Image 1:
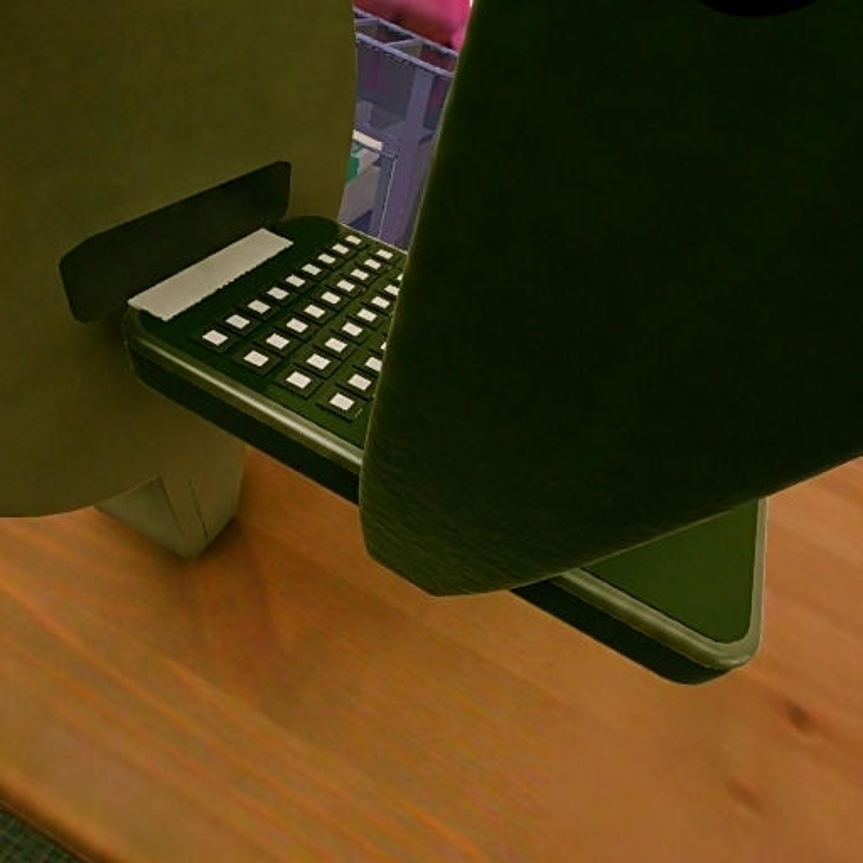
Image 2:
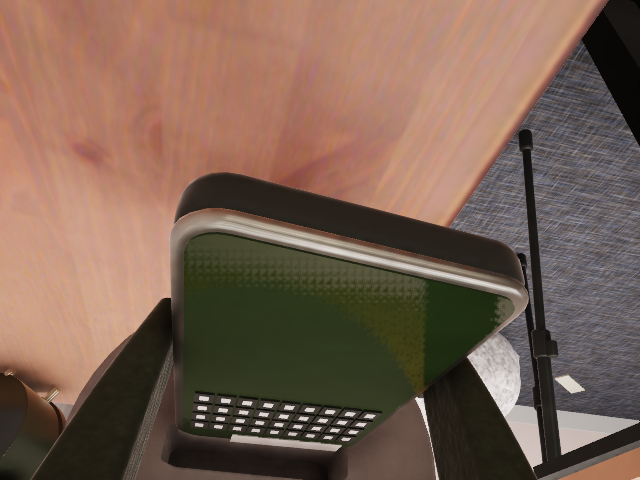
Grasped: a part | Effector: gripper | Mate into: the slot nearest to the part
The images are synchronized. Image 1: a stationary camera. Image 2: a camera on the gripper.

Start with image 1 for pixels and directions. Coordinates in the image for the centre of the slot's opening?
(202, 228)
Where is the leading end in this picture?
(220, 274)
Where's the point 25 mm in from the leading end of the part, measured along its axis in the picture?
(336, 330)
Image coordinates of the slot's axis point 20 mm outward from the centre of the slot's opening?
(298, 274)
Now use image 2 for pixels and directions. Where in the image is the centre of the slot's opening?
(258, 451)
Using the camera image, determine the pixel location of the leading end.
(269, 427)
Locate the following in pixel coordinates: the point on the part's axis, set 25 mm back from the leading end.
(282, 399)
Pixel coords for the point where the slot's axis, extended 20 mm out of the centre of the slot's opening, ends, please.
(266, 431)
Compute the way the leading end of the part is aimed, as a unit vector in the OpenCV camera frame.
[-0.22, 0.59, 0.78]
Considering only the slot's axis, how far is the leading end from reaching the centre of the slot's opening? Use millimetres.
5 mm
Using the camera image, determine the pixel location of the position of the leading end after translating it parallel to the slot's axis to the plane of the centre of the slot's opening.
(267, 432)
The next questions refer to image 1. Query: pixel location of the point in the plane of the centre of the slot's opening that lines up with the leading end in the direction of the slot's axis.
(196, 263)
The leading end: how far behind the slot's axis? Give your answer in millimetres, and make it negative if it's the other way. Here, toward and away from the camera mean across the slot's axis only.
2
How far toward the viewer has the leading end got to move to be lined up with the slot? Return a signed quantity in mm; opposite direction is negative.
2
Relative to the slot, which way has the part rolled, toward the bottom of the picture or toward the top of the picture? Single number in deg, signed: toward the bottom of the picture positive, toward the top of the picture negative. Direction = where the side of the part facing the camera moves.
1.1
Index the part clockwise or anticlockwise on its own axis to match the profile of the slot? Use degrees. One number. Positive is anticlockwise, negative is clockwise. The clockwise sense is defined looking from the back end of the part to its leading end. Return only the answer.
-1.1
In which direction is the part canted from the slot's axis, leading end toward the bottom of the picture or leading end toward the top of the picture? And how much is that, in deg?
0.4 degrees down
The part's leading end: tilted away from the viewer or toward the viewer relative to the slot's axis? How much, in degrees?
1.3 degrees away
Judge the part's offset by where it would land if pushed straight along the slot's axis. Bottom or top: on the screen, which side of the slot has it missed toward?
bottom
